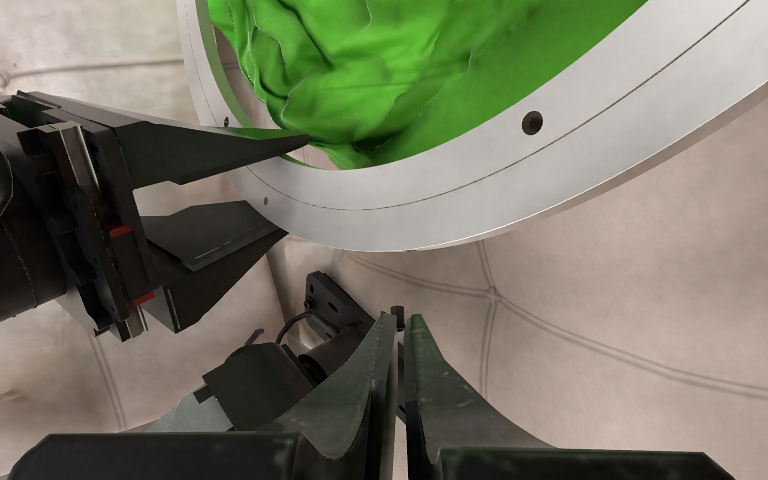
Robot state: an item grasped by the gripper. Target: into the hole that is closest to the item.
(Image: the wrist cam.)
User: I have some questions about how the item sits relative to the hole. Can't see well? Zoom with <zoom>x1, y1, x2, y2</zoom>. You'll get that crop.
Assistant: <zoom>330, 230, 460, 360</zoom>
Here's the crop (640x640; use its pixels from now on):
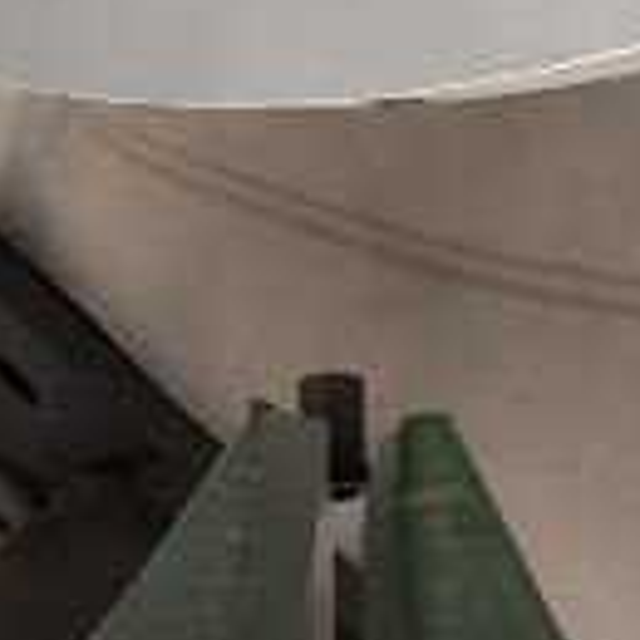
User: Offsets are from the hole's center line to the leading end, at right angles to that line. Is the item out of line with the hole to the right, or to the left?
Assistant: left
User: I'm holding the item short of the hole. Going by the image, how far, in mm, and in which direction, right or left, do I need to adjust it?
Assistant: 4.9 mm, right
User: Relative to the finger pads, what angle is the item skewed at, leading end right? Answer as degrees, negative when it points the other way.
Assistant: -3
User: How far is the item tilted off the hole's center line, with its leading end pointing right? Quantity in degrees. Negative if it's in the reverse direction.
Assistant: -1
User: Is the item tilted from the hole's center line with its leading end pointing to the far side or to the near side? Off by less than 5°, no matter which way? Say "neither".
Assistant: Far side
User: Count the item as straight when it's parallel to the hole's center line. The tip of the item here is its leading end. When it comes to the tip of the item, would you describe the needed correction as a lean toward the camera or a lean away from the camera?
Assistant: Toward
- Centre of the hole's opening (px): (397, 101)
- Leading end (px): (330, 383)
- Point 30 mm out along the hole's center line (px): (418, 584)
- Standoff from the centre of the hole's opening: 17.4 mm
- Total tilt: 23°
